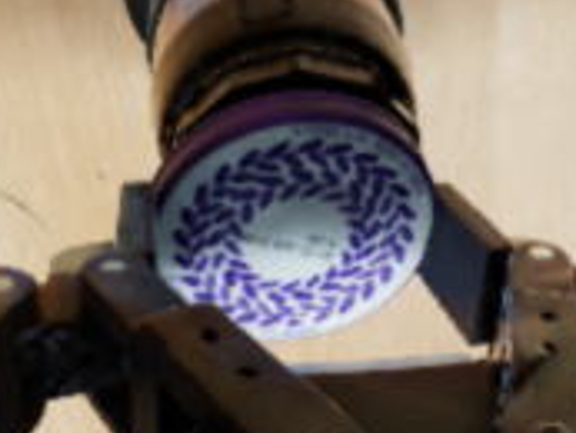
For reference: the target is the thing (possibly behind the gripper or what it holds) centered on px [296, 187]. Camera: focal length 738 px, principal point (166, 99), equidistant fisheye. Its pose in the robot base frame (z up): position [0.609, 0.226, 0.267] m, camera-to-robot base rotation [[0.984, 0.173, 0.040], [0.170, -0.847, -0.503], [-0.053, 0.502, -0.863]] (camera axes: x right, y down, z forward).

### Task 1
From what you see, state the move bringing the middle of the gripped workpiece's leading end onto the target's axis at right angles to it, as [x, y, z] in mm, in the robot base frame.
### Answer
[0.2, 6.4, 0.0]
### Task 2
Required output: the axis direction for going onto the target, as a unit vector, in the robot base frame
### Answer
[0.00, 0.00, -1.00]
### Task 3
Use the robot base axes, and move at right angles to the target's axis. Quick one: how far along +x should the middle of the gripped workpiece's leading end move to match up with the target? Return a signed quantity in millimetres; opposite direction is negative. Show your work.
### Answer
Move right ≈ 2.5 mm, along [0.93, 0.37, 0.00]
Move farther from the camera ≈ -5.9 mm, along [0.37, -0.93, 0.00]
x: 2.5 × 0.93 + -5.9 × 0.37 = 0.1 mm
So: +0.1
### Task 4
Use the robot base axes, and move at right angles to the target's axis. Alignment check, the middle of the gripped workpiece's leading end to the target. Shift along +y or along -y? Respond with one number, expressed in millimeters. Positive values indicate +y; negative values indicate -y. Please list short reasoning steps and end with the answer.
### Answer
Move right ≈ 2.5 mm, along [0.93, 0.37, 0.00]
Move farther from the camera ≈ -5.9 mm, along [0.37, -0.93, 0.00]
y: 2.5 × 0.37 + -5.9 × -0.93 = 6.4 mm
So: +6.4
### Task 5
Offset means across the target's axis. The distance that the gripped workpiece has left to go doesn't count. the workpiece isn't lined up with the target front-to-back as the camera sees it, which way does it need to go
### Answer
forward, toward the camera
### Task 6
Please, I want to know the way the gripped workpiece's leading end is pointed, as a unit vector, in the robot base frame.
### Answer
[-0.07, -0.02, -1.00]
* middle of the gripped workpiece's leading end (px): (289, 217)
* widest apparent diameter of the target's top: 261 px
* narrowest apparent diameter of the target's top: 207 px
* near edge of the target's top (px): (280, 71)
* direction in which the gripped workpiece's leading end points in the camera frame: [-0.02, -0.49, 0.87]
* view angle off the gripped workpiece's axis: 40°
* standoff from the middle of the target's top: 3.1 mm
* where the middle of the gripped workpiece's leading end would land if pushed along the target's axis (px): (288, 209)
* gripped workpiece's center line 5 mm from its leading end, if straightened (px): (291, 231)
